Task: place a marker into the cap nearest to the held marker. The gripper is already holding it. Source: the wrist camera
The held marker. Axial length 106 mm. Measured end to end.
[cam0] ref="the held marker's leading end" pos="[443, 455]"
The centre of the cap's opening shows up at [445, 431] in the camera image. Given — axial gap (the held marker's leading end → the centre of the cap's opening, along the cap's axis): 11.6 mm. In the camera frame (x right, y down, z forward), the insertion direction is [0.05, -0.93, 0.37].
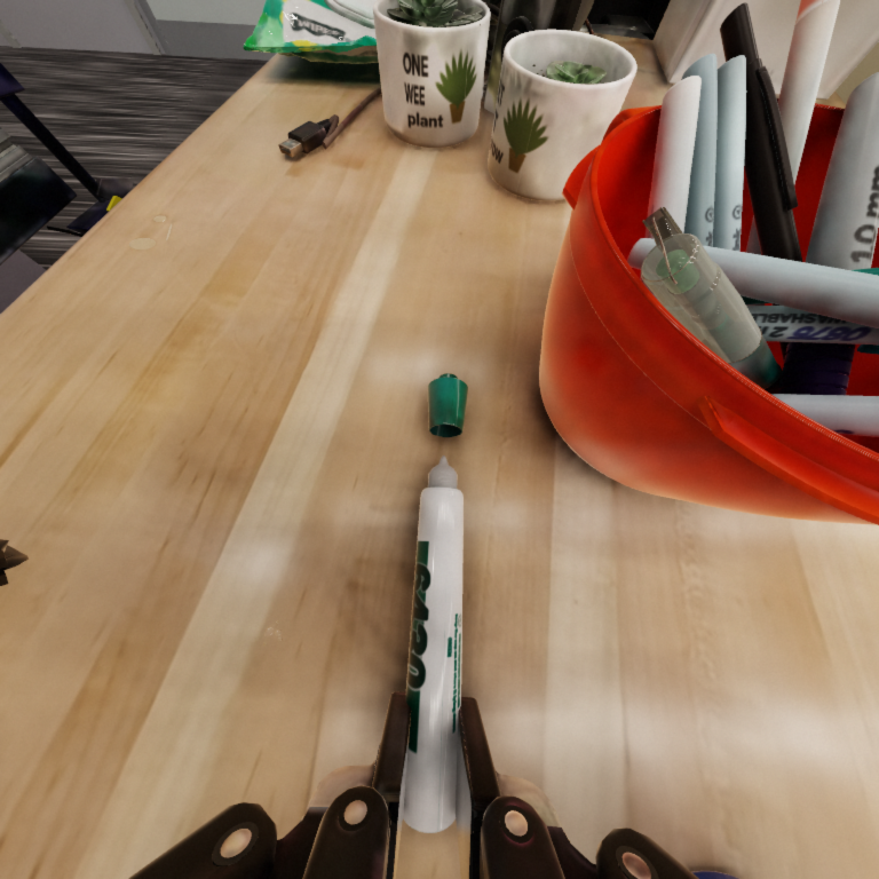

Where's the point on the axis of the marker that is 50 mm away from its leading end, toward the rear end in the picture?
[438, 587]
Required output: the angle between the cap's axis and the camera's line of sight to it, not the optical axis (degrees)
67°
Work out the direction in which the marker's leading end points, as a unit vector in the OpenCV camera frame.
[0.05, -0.93, 0.36]
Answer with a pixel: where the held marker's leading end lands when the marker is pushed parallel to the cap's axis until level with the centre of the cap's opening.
[444, 431]
